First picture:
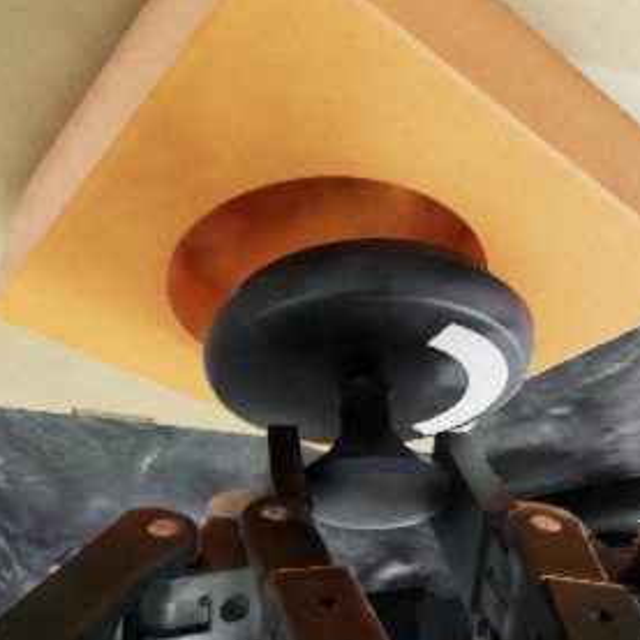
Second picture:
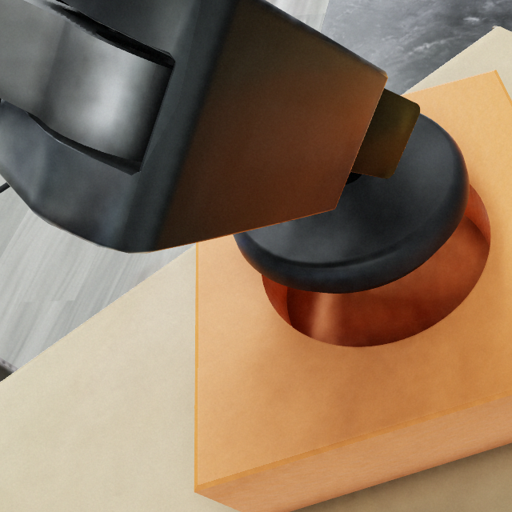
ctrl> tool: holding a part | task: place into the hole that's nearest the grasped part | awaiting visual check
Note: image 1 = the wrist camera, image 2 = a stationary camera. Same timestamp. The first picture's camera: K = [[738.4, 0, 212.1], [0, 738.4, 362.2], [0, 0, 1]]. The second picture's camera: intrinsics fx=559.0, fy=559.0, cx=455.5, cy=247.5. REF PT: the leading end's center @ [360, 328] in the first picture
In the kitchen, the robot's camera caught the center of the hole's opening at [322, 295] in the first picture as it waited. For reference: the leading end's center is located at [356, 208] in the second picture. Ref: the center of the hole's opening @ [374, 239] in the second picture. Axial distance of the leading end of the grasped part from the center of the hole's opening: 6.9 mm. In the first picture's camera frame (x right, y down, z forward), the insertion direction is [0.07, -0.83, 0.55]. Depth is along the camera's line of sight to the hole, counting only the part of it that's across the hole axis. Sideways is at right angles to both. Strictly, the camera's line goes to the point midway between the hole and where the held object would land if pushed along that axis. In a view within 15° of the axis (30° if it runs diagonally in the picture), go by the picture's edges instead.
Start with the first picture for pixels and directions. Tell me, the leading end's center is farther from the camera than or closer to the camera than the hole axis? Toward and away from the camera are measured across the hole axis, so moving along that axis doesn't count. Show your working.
The first picture: leading end at [360, 328], hole at [322, 295]
The second picture: leading end at [356, 208], hole at [374, 239]
Let g be the gap along the axis, d the offset away from the first picture's camera, and s the offset to the right in the first picture
s ≈ 8.9 mm
In the first picture it looks 8.0 mm out along the axis: 0.78 g + 0.63 d - 0.02 s = 8.0
In the second picture it looks -1.8 mm across the axis (right is positive): 0.8 d - 0.6 s = -1.8
Solving: g = 6.9 mm, d = 4.4 mm
Answer: Farther
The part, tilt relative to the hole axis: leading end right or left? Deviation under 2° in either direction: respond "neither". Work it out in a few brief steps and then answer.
Leading end at [360, 328]
30 mm back along its center line: [367, 441]
If it were straight, that would be at [365, 438]
The difference has a component of 2.0 px right
At about 4.63 px/mm, that's 2.0 / 4.63 = 0.4 mm
Its tail end leans asin(0.4 / 30) = 1° that way, so its leading end points left
Answer: neither
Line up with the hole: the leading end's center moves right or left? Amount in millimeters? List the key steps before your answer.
Leading end at [360, 328], hole at [322, 295]
Gap along the axis ≈ 6.9 mm
Pushed straight in, it lands at [359, 305]
Its miss has a component of 36.7 px right
Scale that way ≈ 4.13 px/mm
Offset = 36.7 / 4.13 = 8.9 mm
Answer: Left, 8.9 mm
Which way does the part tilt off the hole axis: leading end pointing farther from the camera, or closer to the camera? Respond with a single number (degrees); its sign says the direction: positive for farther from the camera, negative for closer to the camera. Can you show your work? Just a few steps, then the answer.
If it were straight, the part would be seen about 54° from end-on
It's seen about 57° from end-on
Its tail end leans 57 - 54 = 3° farther from the camera, so its leading end points closer to the camera
Answer: -3
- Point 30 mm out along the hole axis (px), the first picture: [323, 401]
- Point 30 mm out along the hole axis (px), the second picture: [351, 179]
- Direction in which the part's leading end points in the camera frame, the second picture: [0.09, 0.61, 0.78]
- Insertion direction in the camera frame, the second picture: [0.11, 0.56, 0.82]
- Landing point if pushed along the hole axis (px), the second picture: [361, 220]
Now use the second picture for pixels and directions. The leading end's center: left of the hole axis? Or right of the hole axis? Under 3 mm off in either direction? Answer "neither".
neither
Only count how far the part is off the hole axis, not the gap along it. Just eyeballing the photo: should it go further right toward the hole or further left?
It should go further right.
